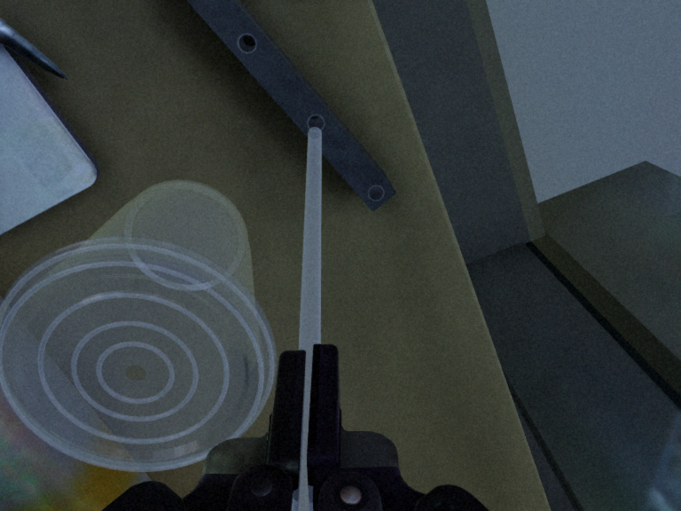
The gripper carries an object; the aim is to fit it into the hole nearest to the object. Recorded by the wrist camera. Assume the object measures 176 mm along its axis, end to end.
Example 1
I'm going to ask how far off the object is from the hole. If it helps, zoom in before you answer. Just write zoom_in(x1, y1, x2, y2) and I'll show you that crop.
zoom_in(270, 80, 370, 180)
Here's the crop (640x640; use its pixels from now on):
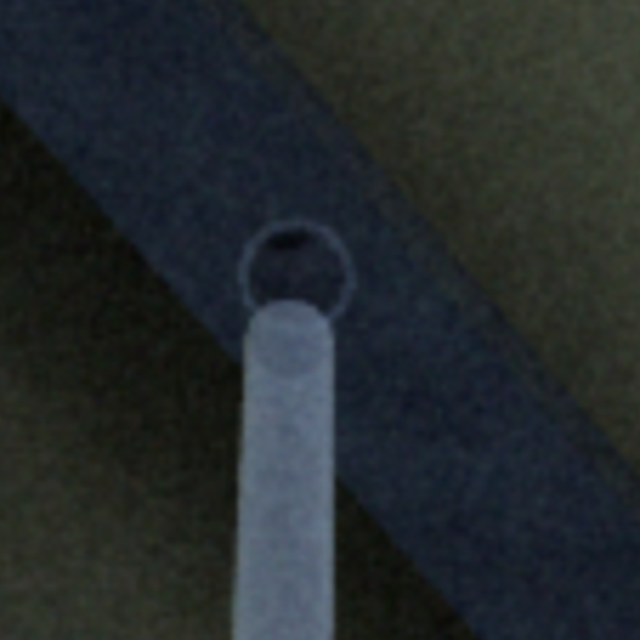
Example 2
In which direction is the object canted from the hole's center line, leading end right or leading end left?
right
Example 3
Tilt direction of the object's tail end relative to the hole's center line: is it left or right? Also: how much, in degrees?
left, 3.8 deg
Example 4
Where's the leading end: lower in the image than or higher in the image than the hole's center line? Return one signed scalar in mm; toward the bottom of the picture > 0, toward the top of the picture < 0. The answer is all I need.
+3.7
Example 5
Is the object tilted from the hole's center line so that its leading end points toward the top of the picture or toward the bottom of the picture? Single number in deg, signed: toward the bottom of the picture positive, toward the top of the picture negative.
-14.2
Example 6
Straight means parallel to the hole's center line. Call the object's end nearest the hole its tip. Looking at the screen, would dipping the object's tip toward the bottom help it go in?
Yes
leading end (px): (289, 339)
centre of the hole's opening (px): (296, 277)
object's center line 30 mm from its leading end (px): (284, 567)
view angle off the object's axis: 27.6 deg
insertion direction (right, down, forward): [-0.09, -0.43, 0.90]
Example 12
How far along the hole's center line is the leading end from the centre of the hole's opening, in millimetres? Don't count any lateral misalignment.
Unclear from nearly end-on: about 0 to 26 mm. A look from the side would help.
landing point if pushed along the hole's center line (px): (287, 331)
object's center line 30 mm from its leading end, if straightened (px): (314, 454)
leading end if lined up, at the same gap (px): (298, 284)
